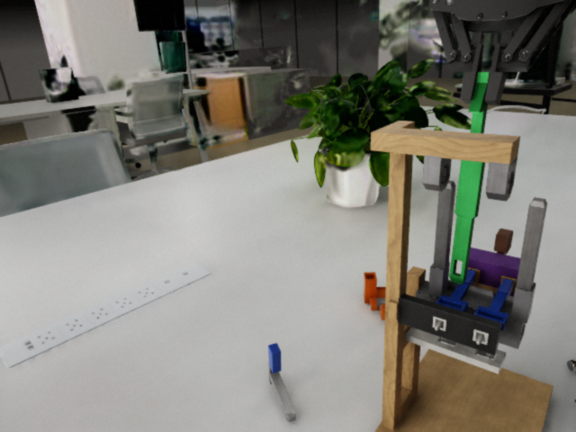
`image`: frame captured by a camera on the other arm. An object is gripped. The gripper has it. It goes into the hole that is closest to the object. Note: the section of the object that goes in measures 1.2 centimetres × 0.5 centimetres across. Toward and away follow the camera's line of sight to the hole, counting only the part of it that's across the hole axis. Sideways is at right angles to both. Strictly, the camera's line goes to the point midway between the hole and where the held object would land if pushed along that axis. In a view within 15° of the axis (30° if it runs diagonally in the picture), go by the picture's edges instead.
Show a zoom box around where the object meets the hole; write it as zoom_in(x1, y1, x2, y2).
zoom_in(400, 210, 520, 330)
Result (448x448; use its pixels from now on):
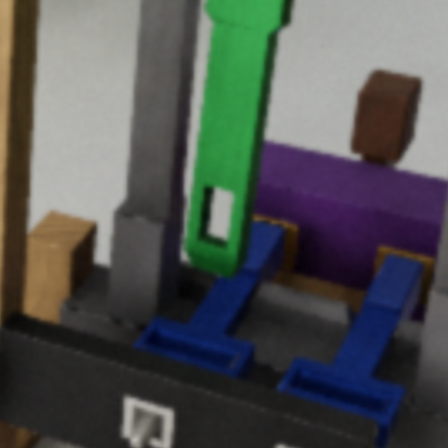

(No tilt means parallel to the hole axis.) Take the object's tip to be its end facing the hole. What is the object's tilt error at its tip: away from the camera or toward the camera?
The tip is off by 6° toward the camera.

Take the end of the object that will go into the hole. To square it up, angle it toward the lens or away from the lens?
Away from the lens

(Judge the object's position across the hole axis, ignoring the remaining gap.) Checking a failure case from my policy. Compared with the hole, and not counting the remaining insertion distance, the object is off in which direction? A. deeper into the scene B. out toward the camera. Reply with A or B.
A

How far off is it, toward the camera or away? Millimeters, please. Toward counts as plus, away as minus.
-2.2 mm

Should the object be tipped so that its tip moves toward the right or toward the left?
Its tip should move toward the right.
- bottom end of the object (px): [213, 271]
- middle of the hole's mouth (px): [193, 347]
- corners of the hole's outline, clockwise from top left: [157, 327], [240, 351], [230, 367], [147, 342]
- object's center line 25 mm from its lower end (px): [227, 163]
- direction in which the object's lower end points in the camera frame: [-0.01, 0.95, 0.30]
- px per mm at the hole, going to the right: 4.9
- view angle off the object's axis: 66°
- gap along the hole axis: 18.2 mm
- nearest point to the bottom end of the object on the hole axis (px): [200, 275]
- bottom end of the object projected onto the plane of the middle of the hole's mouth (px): [205, 343]
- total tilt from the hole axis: 6°
